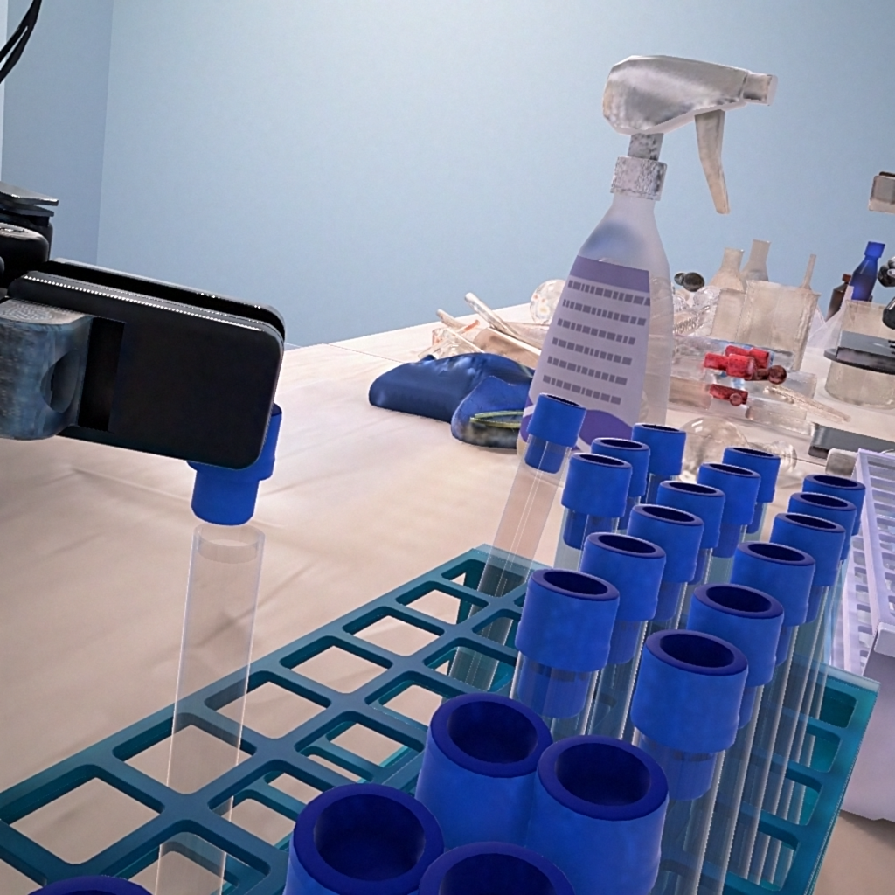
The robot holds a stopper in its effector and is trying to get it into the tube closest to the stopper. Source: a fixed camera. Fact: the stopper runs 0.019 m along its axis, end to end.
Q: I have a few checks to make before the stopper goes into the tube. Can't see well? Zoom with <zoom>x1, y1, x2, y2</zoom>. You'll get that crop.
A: <zoom>150, 440, 320, 610</zoom>
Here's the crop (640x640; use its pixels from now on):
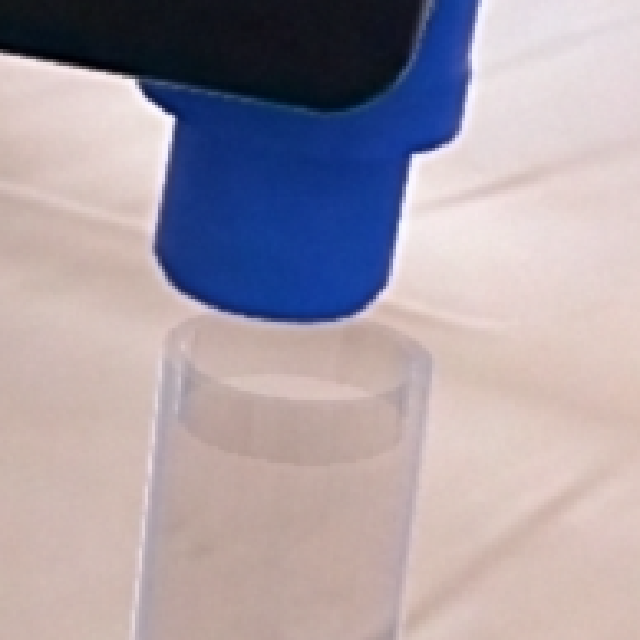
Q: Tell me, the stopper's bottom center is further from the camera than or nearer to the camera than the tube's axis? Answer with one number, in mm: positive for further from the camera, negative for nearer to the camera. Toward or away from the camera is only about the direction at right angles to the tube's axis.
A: -3.4
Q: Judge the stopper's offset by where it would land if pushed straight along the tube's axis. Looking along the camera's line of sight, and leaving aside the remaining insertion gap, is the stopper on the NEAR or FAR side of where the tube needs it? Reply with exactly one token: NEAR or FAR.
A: NEAR
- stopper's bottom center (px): (268, 283)
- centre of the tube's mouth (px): (299, 357)
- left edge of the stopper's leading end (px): (148, 265)
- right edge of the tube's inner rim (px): (415, 366)
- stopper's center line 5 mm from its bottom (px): (287, 174)
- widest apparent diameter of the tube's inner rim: 230 px
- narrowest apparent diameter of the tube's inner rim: 84 px
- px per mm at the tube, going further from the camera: 8.6
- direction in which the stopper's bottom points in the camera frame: [-0.22, 0.94, 0.26]
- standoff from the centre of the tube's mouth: 4.6 mm
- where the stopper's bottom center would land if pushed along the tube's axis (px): (257, 383)
